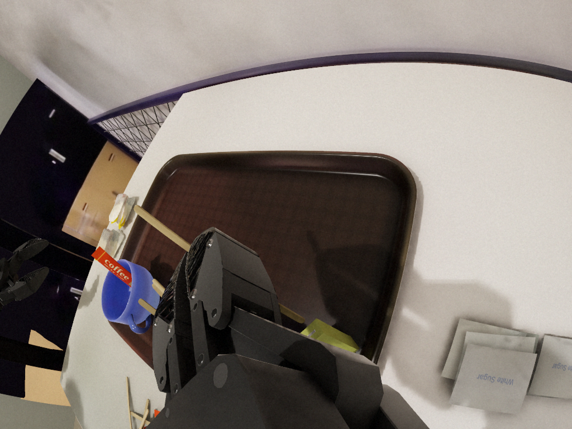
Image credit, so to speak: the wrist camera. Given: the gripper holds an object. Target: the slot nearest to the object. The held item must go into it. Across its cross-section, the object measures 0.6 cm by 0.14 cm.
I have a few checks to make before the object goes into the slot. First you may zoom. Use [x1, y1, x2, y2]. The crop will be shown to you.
[240, 270, 340, 370]
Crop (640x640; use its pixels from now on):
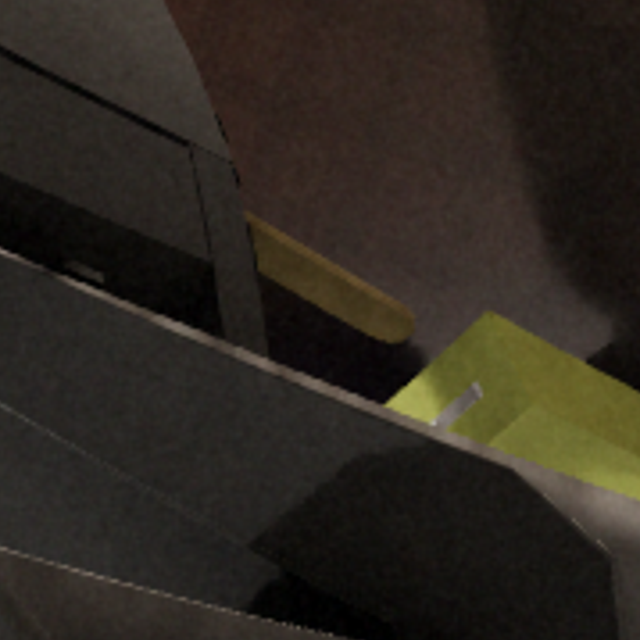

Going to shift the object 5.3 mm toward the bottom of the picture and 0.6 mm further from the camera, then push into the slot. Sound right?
No. Swing the object's back end 10° nearer to the camera, pivoting on its leading end. Twist it 19° anticlockwise, as seen from its back end. Then make that move, and guide it straight in.

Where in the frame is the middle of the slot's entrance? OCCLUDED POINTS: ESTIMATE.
x=456, y=408

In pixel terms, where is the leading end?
x=408, y=332

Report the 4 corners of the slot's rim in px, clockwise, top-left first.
x=433, y=420, x=473, y=384, x=479, y=396, x=438, y=433

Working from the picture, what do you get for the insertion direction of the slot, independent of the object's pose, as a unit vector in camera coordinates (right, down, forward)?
[0.72, 0.58, 0.39]

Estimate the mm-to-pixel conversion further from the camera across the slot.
5.6

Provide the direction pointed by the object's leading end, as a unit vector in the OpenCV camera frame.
[0.78, 0.59, 0.21]

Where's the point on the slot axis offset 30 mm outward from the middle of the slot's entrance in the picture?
x=269, y=312

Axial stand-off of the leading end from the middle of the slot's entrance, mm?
12.4 mm

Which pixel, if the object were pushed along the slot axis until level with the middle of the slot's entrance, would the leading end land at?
x=481, y=371

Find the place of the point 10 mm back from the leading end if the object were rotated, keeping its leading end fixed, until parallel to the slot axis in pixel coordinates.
x=345, y=299
